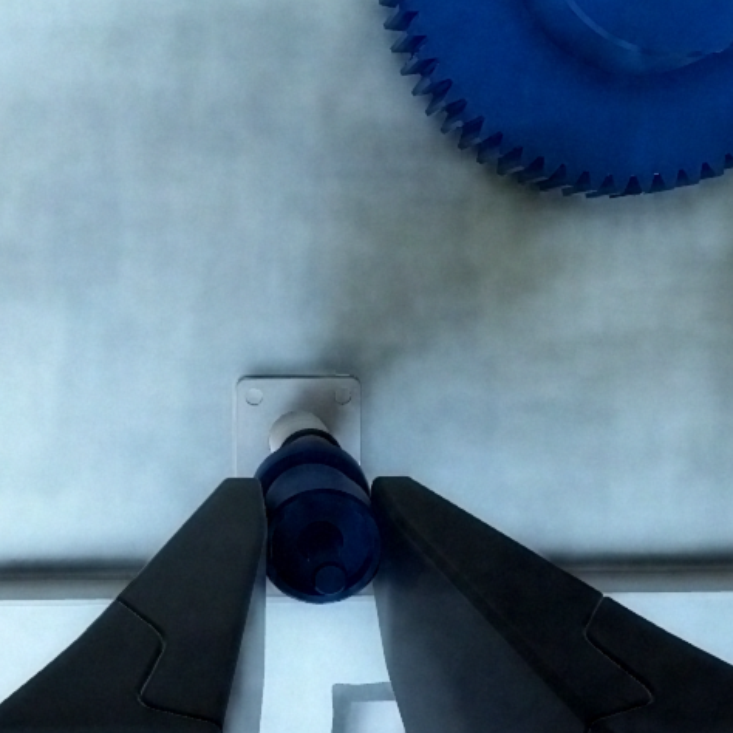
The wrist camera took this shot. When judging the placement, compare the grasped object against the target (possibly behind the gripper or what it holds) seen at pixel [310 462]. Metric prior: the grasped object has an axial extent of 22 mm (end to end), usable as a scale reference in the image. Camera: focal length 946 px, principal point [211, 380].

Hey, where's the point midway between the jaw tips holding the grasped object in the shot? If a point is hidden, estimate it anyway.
[302, 520]

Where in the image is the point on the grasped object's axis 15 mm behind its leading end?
[322, 548]

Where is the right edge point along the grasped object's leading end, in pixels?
[368, 496]

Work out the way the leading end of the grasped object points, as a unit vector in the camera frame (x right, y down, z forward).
[0.00, -0.26, 0.97]

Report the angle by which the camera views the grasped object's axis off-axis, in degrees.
23°

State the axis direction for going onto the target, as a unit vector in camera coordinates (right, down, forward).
[-0.01, -0.12, 0.99]

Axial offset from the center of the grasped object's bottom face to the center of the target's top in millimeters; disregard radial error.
Can't tell exactly when looking along the axis: roughly 0 to 7 mm. A look from the side would settle it.

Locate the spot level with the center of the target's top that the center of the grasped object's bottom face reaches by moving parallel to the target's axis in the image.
[306, 492]

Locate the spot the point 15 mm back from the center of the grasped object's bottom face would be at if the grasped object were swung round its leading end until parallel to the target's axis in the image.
[323, 530]

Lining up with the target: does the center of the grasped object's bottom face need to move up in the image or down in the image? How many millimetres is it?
up, 3.8 mm

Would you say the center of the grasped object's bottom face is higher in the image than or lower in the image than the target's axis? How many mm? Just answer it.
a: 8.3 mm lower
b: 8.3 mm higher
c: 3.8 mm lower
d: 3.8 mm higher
c

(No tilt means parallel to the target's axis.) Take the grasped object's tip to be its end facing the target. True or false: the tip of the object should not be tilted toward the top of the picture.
True

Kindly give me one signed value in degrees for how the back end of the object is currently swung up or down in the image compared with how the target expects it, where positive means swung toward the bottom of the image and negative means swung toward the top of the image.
+8°

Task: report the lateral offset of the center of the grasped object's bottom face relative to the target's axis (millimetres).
3.9 mm
